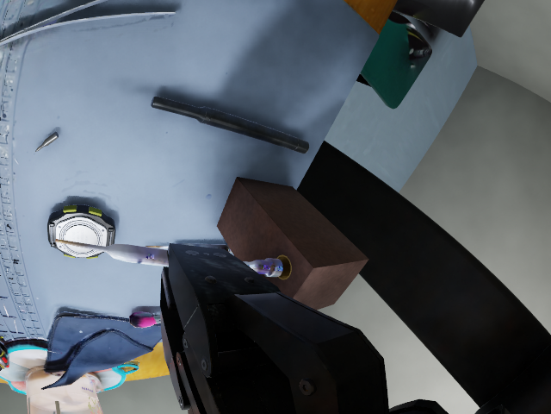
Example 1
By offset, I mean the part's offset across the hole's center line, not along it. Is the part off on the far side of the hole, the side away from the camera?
Yes
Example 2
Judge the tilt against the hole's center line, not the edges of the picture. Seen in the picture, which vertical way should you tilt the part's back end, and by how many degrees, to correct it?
Down, 7°
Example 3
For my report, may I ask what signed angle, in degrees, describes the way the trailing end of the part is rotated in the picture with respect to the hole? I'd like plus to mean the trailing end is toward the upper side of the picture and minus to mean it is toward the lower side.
+7°
